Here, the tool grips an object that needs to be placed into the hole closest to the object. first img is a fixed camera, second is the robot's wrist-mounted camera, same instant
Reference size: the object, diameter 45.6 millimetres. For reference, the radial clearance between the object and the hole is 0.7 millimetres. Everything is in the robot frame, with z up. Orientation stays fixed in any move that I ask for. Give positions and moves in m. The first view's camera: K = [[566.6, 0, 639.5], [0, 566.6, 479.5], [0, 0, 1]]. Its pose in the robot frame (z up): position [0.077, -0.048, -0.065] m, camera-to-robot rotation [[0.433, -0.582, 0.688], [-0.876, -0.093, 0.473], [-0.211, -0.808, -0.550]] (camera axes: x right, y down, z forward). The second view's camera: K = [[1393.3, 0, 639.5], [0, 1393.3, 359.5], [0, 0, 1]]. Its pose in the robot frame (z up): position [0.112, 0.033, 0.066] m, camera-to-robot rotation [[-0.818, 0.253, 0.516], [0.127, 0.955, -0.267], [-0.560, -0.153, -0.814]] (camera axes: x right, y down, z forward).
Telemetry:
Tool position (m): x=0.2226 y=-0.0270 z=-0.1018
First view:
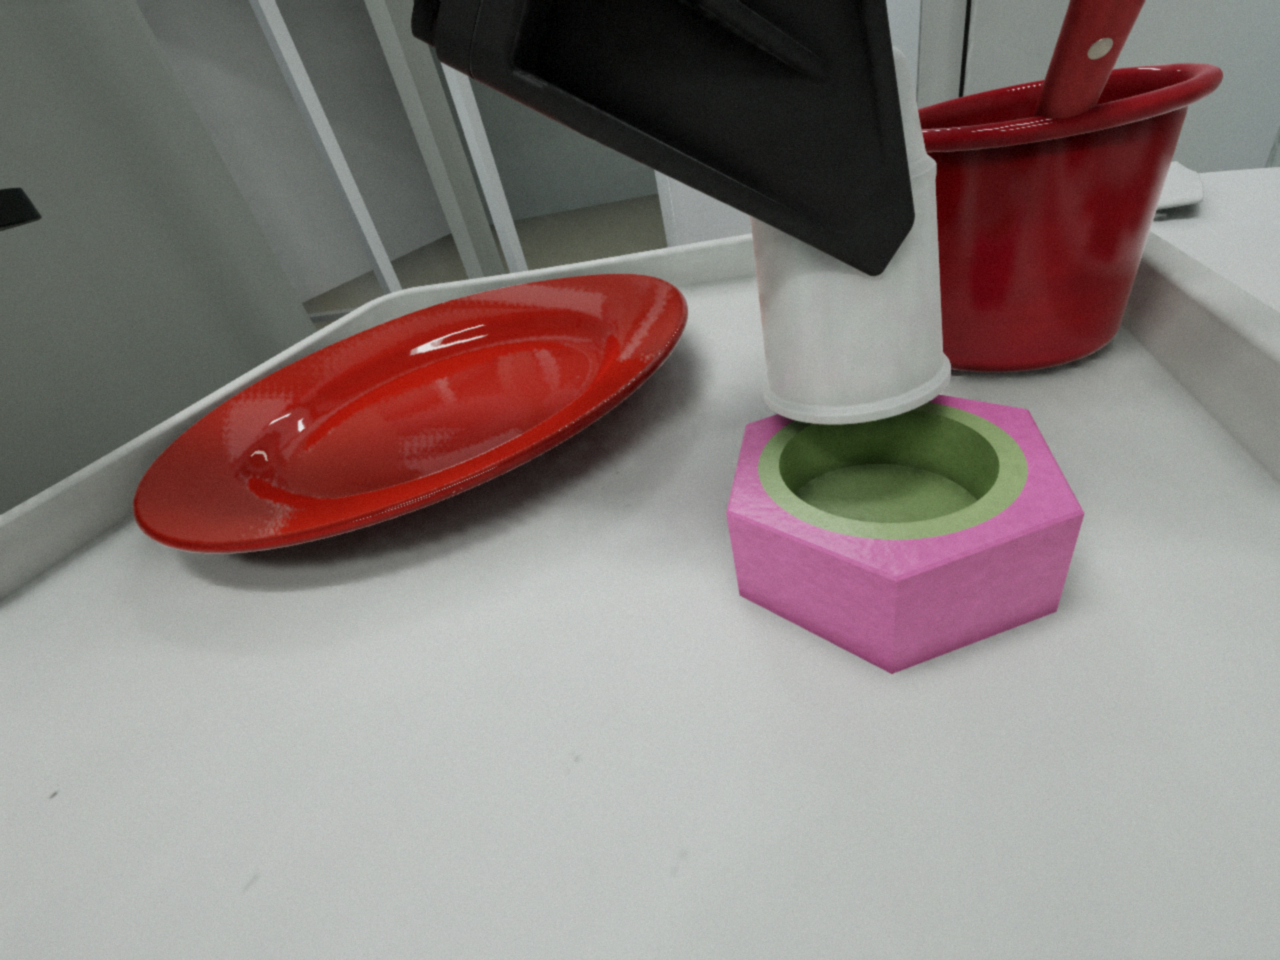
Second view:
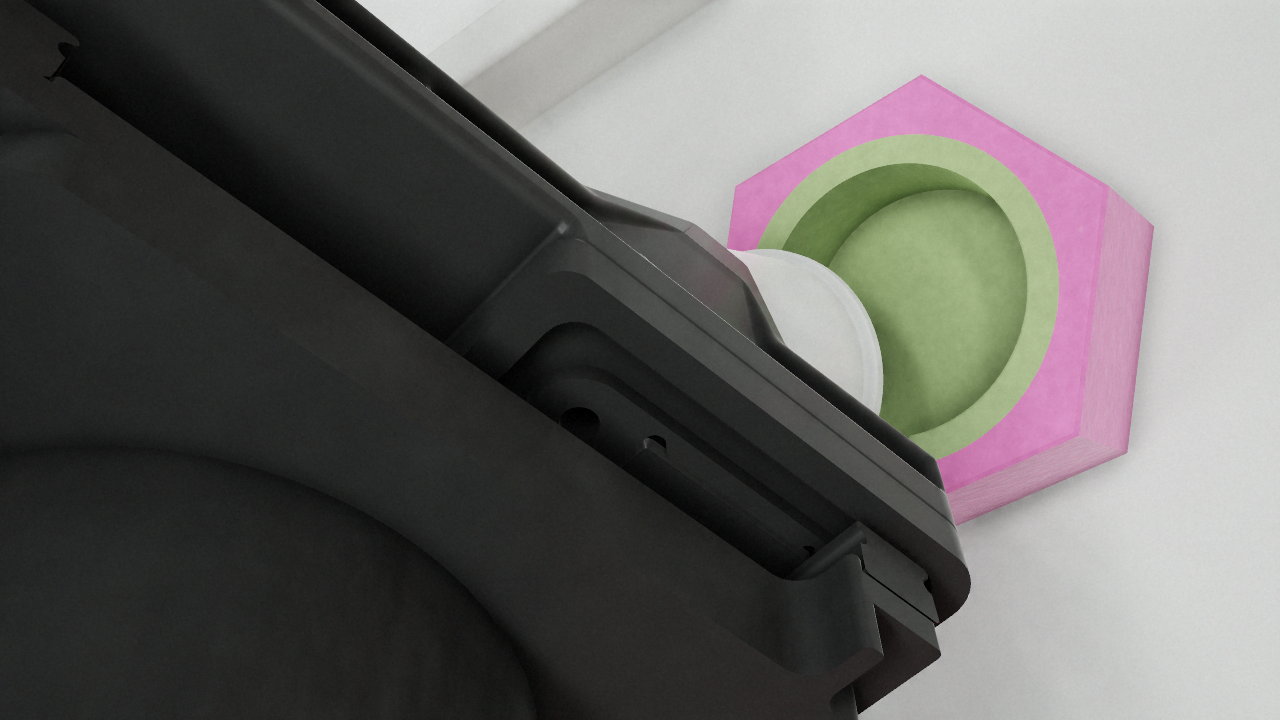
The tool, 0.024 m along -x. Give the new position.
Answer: x=0.1986 y=-0.0270 z=-0.1018
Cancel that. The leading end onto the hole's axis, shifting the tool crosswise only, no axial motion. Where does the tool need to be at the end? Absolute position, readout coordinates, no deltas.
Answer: x=0.2002 y=-0.0374 z=-0.1018
